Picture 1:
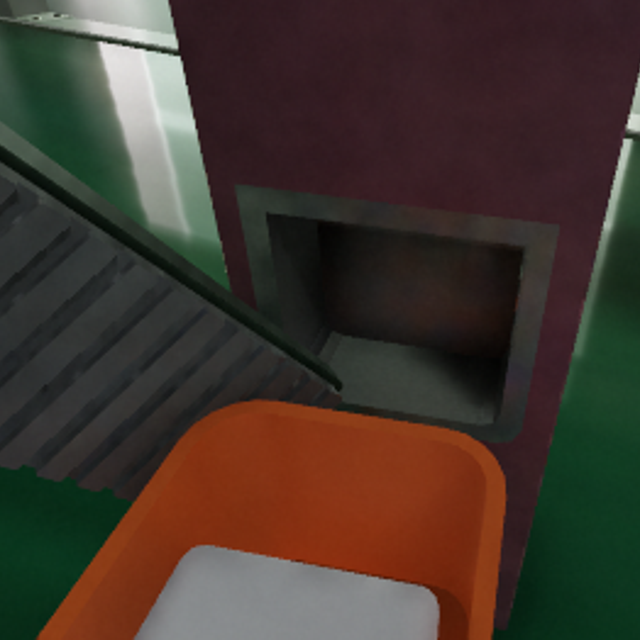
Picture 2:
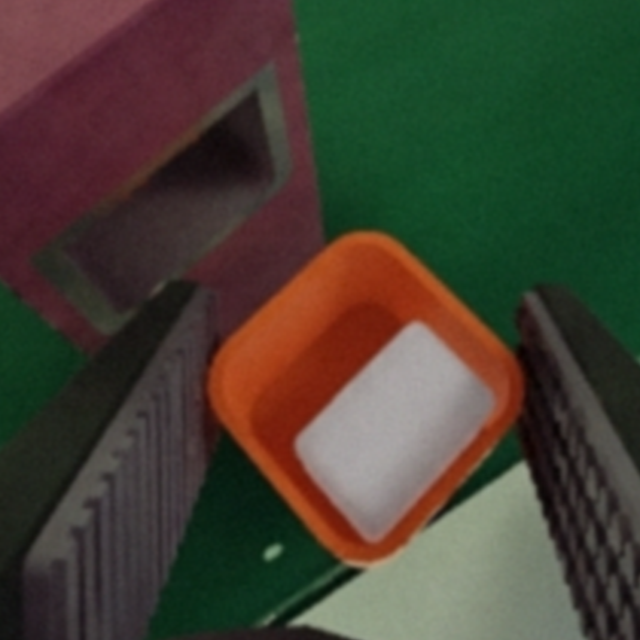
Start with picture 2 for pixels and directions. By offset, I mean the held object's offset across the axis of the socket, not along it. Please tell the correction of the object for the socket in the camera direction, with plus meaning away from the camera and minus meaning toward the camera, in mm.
-11.0 mm

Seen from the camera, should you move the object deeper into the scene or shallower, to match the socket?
Shallower
